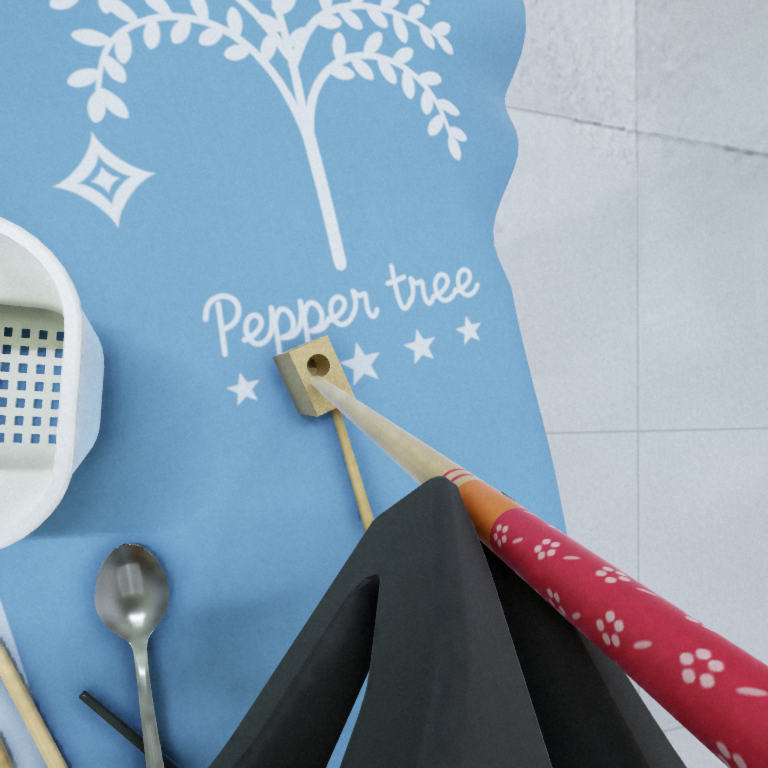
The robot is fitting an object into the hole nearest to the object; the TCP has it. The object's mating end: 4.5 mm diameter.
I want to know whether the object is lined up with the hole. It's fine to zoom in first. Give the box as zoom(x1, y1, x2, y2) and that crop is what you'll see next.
zoom(260, 340, 360, 440)
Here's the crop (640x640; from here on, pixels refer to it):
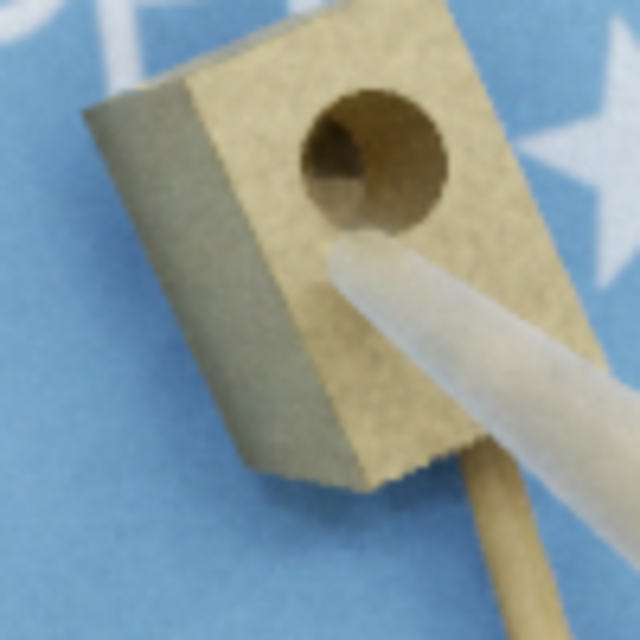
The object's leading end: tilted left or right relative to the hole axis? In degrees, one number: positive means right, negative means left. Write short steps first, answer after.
Leading end at (363, 263)
50 mm back along its center line: (508, 375)
If it were straight, that would be at (614, 249)
The difference has a component of 103.1 px left
At about 21.34 px/mm, that's 103.1 / 21.34 = 4.8 mm
Its rear end leans asin(4.8 / 50) = 6° that way, so its leading end points right
=> +6
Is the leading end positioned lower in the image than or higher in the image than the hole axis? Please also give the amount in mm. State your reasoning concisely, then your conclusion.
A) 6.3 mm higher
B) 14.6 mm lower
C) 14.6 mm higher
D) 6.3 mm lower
Leading end at (363, 263), hole at (374, 164)
Gap along the axis ≈ 12.8 mm
Pushed straight in, it lands at (315, 266)
Its miss has a component of 102.6 px down in the image
Scale that way ≈ 16.39 px/mm
Offset = 102.6 / 16.39 = 6.3 mm
=> D
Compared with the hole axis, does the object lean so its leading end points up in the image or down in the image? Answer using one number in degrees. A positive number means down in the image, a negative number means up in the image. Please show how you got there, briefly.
Leading end at (363, 263)
50 mm back along its center line: (508, 375)
If it were straight, that would be at (614, 249)
The difference has a component of 125.8 px down in the image
At about 22.16 px/mm, that's 125.8 / 22.16 = 5.7 mm
Its rear end leans asin(5.7 / 50) = 7° that way, so its leading end points up in the image
=> -7
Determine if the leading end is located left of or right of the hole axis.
Left
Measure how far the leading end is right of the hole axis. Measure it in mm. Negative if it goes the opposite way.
-3.7
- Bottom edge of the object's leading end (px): (362, 300)
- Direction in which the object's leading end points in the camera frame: [-0.24, -0.11, 0.97]
